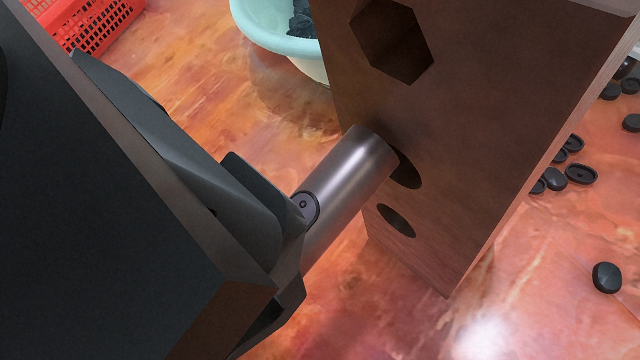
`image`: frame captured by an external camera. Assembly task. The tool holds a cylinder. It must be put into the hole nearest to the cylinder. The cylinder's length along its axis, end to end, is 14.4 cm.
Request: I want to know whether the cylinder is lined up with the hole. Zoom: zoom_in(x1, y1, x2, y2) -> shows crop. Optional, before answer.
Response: zoom_in(230, 20, 470, 260)
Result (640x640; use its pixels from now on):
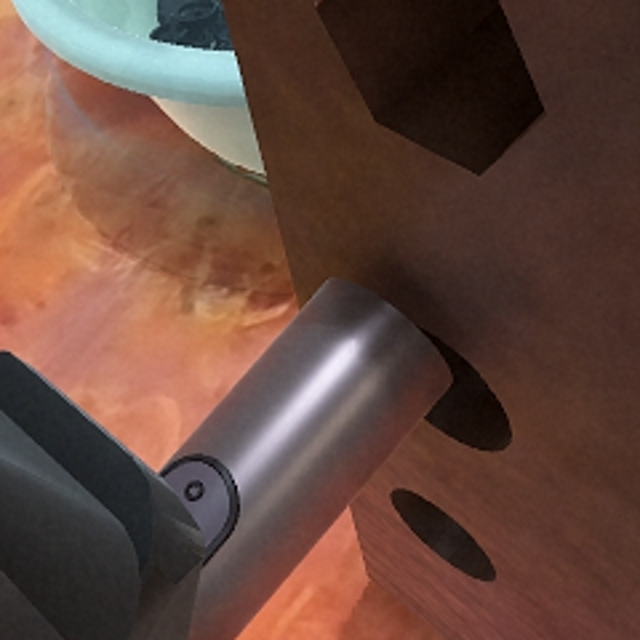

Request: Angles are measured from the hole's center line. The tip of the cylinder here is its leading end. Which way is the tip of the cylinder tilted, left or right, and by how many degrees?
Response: Left, 3 degrees

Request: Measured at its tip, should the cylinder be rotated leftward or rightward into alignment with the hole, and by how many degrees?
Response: Rightward, 3°

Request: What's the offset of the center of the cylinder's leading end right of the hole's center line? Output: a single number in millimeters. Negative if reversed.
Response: -10

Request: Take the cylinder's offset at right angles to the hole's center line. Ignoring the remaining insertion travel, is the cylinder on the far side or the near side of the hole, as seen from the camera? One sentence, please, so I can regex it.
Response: It is on the near side.

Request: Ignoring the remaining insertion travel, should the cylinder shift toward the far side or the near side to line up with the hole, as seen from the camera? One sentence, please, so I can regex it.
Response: It should shift toward the far side.

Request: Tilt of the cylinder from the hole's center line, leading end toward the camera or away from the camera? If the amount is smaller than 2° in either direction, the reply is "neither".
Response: Toward

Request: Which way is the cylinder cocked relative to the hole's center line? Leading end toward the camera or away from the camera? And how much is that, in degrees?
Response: Toward, 6°
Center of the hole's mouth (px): (435, 386)
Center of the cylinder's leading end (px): (387, 334)
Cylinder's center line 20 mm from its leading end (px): (294, 441)
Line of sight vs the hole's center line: 68°
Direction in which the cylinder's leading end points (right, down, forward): [0.65, -0.75, 0.12]
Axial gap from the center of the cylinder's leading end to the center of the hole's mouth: 4 mm
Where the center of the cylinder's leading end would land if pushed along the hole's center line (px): (406, 314)
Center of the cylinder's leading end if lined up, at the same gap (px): (418, 404)
